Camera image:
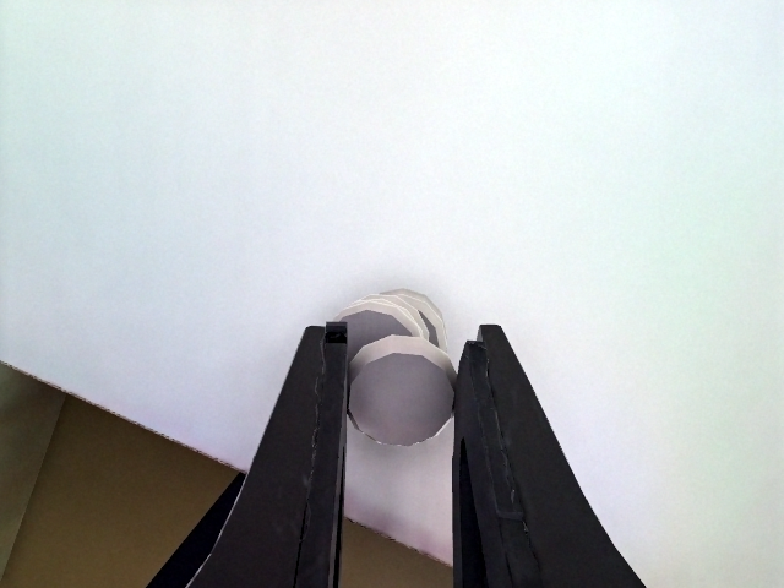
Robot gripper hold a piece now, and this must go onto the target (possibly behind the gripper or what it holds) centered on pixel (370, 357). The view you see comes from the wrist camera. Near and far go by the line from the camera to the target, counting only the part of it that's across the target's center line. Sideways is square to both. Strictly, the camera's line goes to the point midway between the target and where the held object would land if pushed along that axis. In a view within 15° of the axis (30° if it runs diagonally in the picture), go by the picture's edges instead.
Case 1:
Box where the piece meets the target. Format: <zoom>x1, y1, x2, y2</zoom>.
<zoom>290, 200, 590, 500</zoom>
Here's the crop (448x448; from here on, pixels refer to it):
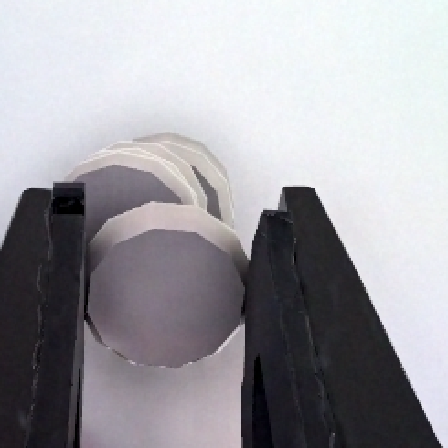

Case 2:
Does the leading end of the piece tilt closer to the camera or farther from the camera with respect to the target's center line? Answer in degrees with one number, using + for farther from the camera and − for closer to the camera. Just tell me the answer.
-5.7

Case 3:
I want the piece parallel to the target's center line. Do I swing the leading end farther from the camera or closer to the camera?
farther
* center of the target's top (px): (119, 235)
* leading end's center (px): (164, 276)
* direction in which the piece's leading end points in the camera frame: [-0.02, -0.36, 0.93]
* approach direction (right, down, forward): [0.14, -0.18, 0.97]
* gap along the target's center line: 8.0 mm
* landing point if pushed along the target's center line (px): (174, 252)
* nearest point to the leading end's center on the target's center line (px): (105, 258)
